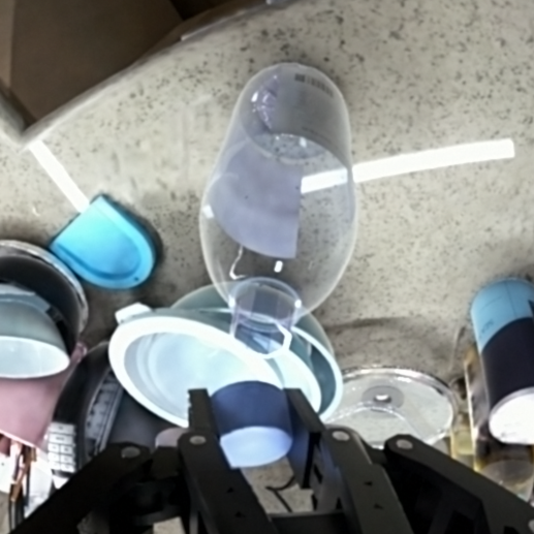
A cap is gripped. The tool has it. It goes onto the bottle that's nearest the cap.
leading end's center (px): (246, 404)
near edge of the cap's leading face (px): (250, 379)
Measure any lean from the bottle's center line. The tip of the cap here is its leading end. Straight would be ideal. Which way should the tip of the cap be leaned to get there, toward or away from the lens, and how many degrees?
Toward the lens, 3°
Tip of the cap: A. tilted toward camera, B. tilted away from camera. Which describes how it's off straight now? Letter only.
B
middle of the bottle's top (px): (259, 337)
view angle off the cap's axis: 56°
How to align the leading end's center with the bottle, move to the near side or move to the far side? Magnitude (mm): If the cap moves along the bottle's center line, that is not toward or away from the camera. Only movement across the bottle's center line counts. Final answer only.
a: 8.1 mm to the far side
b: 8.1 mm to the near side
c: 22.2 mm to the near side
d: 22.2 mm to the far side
b
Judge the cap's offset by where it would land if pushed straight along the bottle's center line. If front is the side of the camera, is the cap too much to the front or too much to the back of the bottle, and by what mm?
Too much to the back, 8.1 mm.
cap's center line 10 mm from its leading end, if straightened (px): (241, 427)
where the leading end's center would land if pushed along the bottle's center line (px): (256, 350)
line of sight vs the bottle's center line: 49°
